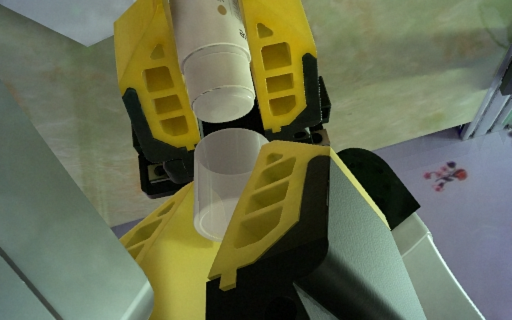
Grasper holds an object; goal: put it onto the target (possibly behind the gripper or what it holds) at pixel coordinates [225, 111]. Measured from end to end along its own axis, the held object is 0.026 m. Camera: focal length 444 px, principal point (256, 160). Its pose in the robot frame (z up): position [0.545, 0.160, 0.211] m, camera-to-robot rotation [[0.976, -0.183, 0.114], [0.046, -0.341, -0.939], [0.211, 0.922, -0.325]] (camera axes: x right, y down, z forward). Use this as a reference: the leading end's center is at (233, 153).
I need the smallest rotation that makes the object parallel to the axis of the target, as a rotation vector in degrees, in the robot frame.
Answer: [18, 8, 0]
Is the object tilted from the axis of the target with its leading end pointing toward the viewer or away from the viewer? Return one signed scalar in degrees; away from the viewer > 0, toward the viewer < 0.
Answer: 18.5
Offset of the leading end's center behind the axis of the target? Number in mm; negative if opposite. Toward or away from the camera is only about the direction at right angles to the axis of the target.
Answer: 0
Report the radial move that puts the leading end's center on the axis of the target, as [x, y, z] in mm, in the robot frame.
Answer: [0.3, 0.2, 0.0]
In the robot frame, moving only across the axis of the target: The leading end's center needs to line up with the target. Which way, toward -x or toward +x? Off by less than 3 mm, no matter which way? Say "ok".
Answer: ok
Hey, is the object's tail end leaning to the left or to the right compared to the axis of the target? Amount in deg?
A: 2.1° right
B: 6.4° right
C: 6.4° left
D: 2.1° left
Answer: C
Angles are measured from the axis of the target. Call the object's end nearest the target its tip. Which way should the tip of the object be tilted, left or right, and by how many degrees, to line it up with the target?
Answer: Left, 6.4 degrees
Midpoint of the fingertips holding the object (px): (239, 172)
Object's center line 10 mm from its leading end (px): (234, 178)
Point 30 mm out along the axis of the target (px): (243, 195)
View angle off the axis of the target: 64.2°
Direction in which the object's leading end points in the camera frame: [-0.08, -0.79, 0.61]
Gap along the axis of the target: 15 mm
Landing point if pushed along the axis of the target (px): (224, 112)
